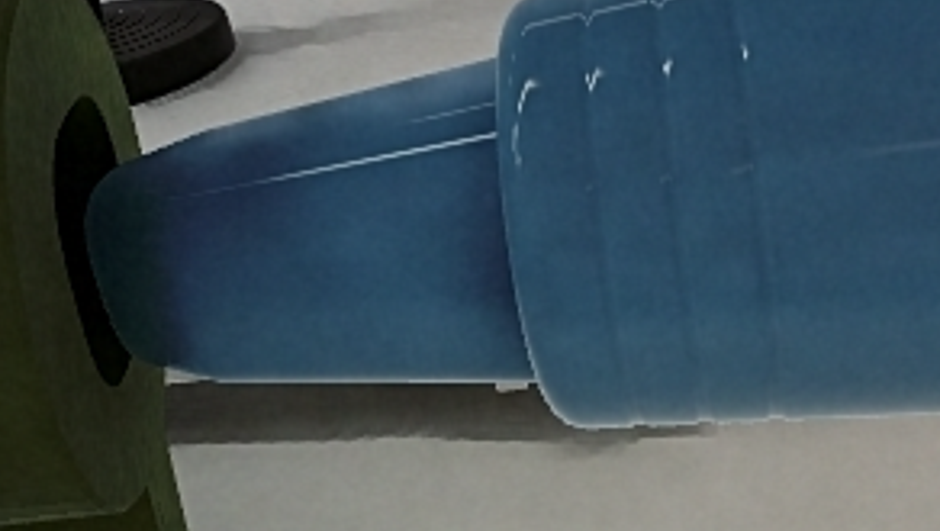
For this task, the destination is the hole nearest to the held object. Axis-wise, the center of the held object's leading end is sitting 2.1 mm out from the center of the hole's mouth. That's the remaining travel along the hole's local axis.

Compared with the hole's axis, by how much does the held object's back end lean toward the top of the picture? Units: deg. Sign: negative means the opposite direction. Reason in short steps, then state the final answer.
Leading end at (131, 263)
50 mm back along its center line: (752, 187)
If it were straight, that would be at (720, 182)
The difference has a component of 6.0 px toward the bottom of the picture
At about 13.1 px/mm, that's 6.0 / 13.1 = 0.5 mm
Its back end leans asin(0.5 / 50) = 1° that way, so its leading end points toward the top of the picture
=> -1
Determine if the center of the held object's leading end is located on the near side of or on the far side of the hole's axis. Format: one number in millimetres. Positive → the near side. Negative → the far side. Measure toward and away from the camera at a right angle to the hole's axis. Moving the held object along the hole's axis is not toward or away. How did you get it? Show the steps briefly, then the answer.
Leading end at (131, 263), hole at (102, 238)
Gap along the axis ≈ 2.1 mm
Pushed straight in, it lands at (108, 266)
Its miss has a component of 1.6 px to the far side
Scale that way ≈ 2.9 px/mm
Offset = 1.6 / 2.9 = 0.6 mm
=> -0.6
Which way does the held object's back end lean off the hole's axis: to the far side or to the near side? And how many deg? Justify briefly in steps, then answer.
If it were straight, the held object would be seen about 77° from end-on
It's seen about 61° from end-on
Its back end leans 77 - 61 = 16° to the near side, so its leading end points to the far side
=> 16° to the near side
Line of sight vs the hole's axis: 75°
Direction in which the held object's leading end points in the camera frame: [-0.92, 0.11, 0.38]
